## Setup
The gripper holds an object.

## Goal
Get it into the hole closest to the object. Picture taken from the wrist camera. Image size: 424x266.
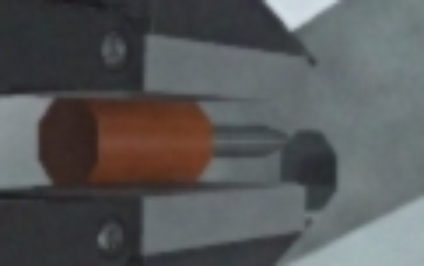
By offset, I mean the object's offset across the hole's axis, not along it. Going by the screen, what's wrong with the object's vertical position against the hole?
It's high
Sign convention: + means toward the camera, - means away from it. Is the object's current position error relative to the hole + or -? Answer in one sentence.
The error is +.
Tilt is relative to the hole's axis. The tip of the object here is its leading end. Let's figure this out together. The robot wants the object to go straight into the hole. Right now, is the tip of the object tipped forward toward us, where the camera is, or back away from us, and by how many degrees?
Back away from us, 3 degrees.
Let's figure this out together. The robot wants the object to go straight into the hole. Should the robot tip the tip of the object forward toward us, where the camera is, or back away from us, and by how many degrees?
Forward toward us, 3 degrees.
